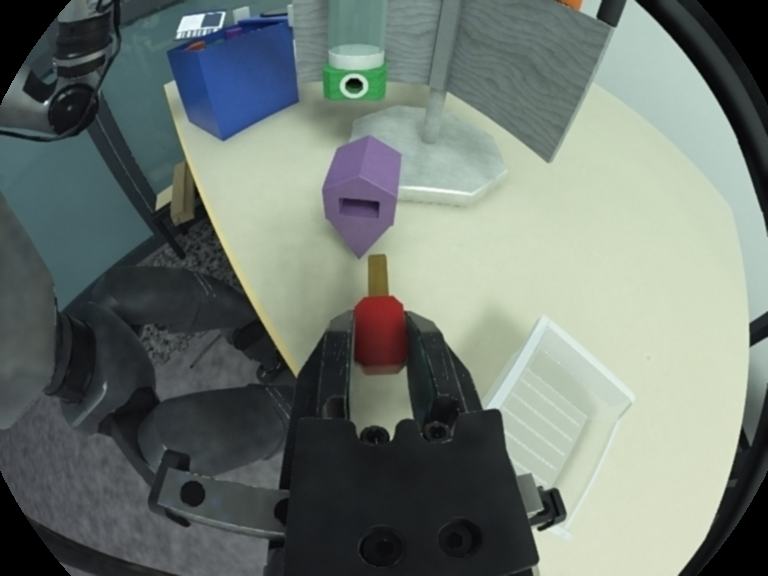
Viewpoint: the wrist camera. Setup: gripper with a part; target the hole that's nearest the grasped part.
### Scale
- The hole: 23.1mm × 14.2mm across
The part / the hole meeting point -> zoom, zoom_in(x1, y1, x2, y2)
zoom_in(270, 150, 530, 410)
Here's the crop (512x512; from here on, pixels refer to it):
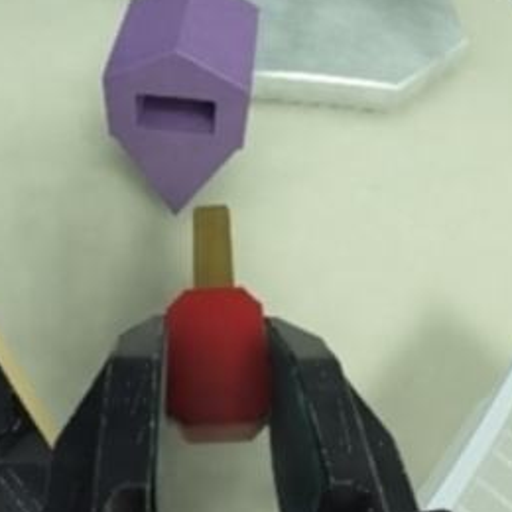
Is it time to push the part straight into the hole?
No. Swing the part's tail end 6° left and 11° farther from the camera, pivoting on its leading end. Roll it 6° clockwise, as seen from its tail end. Shift the part 13.7 mm left and 4.0 mm farther from the camera. Then guide it straight in.
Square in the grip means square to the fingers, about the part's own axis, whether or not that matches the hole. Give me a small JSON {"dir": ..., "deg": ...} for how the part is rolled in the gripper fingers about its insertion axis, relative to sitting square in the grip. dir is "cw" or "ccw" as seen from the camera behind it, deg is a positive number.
{"dir": "ccw", "deg": 6}
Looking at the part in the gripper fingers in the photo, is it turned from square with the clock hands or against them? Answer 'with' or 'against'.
against
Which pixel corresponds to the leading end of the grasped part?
[211, 207]
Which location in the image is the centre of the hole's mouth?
[175, 114]
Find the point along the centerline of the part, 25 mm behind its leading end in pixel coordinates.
[213, 286]
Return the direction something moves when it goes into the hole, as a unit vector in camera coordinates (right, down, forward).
[0.10, -0.87, 0.49]
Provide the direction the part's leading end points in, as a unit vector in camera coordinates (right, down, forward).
[-0.04, -0.77, 0.64]
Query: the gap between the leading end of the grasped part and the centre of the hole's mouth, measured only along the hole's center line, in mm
33.5
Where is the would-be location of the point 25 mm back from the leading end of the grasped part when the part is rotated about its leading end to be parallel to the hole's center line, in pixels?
[199, 296]
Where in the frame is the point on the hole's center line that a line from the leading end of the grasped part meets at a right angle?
[156, 207]
